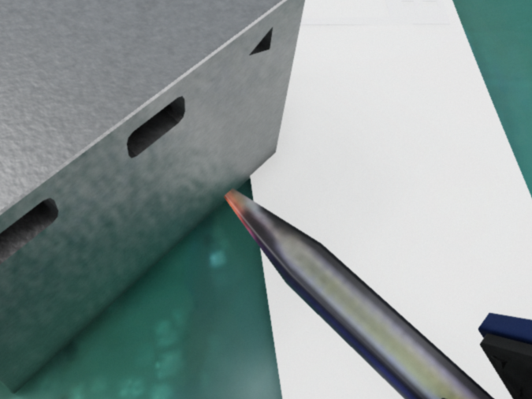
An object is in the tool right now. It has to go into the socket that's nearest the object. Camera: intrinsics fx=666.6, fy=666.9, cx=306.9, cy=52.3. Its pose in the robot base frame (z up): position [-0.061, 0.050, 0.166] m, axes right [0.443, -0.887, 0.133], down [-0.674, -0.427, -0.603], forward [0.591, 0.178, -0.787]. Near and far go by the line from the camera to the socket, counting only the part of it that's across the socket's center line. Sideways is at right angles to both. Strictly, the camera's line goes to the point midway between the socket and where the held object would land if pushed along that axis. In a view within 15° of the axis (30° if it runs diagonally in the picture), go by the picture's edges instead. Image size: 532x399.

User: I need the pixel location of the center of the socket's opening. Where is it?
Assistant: (157, 127)

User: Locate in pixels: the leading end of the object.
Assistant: (228, 192)

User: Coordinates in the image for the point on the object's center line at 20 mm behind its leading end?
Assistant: (302, 261)

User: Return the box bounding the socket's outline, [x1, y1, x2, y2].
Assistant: [125, 92, 185, 161]

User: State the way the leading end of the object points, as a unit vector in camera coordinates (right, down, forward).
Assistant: [-0.74, -0.59, 0.33]

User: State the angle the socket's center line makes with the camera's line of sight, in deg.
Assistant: 66

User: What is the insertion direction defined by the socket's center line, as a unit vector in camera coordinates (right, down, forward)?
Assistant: [-0.74, -0.58, 0.32]

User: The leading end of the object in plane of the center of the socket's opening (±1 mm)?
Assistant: No

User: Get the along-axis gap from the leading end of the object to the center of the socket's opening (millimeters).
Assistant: 22

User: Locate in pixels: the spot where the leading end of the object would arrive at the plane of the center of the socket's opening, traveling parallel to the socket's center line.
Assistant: (154, 124)

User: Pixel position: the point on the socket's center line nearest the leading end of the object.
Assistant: (230, 194)

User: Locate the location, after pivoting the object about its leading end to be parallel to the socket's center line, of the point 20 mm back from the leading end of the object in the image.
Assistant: (303, 261)

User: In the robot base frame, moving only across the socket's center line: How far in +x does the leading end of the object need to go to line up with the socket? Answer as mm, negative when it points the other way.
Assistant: 1

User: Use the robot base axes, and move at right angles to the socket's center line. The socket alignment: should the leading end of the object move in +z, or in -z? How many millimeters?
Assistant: 2 mm -z

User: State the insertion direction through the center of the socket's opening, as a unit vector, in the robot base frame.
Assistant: [0.26, 0.97, 0.00]

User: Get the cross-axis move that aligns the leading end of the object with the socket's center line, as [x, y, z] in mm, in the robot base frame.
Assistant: [0.5, -0.1, -1.7]

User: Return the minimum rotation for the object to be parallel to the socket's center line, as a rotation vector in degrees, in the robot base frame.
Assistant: [0, 0, 0]

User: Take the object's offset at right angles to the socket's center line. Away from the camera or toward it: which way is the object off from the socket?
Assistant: toward

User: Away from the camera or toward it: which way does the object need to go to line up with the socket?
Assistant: away
